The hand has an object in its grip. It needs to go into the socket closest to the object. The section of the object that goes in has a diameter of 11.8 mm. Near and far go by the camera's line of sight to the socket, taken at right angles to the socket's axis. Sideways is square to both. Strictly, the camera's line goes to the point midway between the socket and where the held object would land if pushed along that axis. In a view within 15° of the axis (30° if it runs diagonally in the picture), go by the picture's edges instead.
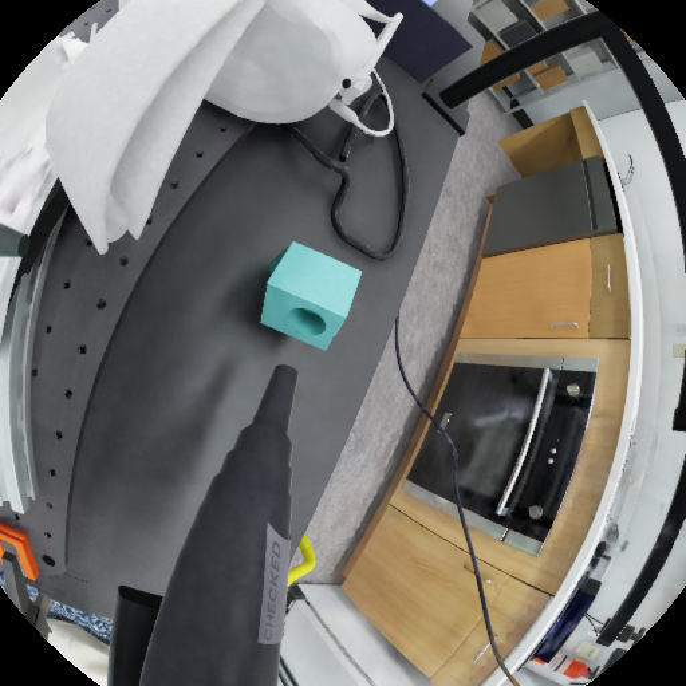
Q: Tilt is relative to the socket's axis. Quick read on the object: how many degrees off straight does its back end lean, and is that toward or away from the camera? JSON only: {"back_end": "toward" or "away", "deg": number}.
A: {"back_end": "toward", "deg": 6.2}
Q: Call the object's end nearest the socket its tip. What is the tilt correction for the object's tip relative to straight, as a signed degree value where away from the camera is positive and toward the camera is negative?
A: -6.2°
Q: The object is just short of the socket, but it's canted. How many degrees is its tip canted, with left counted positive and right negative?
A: +5.0°
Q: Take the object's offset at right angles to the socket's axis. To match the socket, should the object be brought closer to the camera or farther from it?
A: Closer
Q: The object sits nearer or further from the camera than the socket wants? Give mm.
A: Further, 4 mm.
